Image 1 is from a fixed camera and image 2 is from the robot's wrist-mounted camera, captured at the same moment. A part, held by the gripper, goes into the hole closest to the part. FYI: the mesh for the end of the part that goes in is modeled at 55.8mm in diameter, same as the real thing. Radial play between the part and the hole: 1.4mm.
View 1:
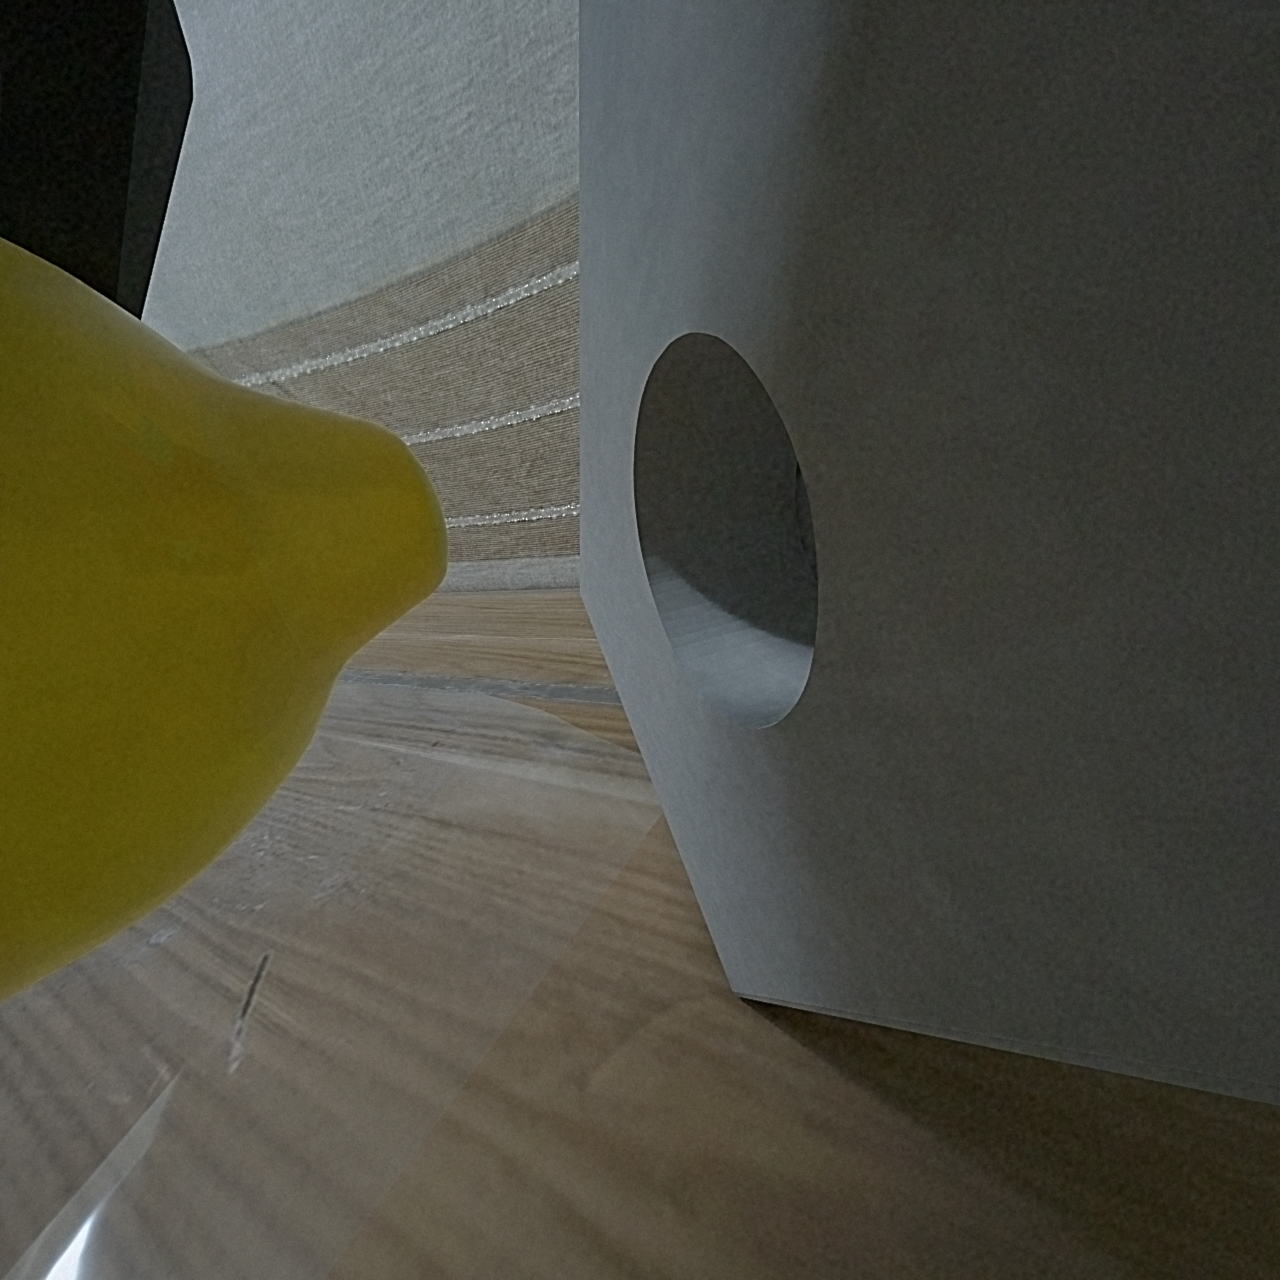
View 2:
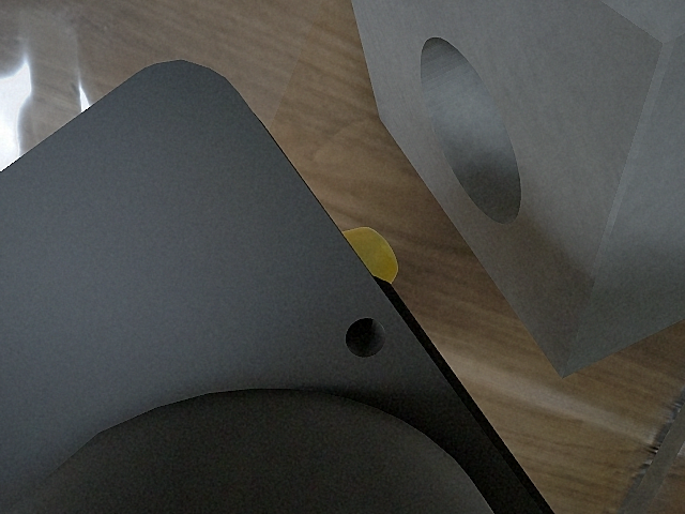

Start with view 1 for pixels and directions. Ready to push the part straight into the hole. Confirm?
Not yet. Swing the part's rear end 2.9° up in the image and 10.1° farther from the camera, pivoting on its leading end. Move the part 11 mm down in the image and 18 mm farther from the camera. Then slide it straight in.
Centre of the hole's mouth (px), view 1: [698, 549]
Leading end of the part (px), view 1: [439, 507]
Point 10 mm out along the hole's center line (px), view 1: [640, 561]
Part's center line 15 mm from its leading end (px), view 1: [270, 542]
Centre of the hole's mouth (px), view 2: [465, 135]
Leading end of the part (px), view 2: [388, 244]
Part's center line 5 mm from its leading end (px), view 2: [374, 254]
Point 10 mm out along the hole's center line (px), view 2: [435, 150]
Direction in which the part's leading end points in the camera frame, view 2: [0.81, -0.58, -0.06]
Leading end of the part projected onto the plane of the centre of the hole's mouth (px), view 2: [502, 189]
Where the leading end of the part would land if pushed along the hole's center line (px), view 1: [744, 456]
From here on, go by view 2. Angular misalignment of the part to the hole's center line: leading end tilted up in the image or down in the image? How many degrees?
9.8° up
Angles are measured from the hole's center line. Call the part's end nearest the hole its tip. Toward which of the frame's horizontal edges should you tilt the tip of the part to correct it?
Toward the bottom edge
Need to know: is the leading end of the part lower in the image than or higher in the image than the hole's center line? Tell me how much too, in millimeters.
18 mm lower
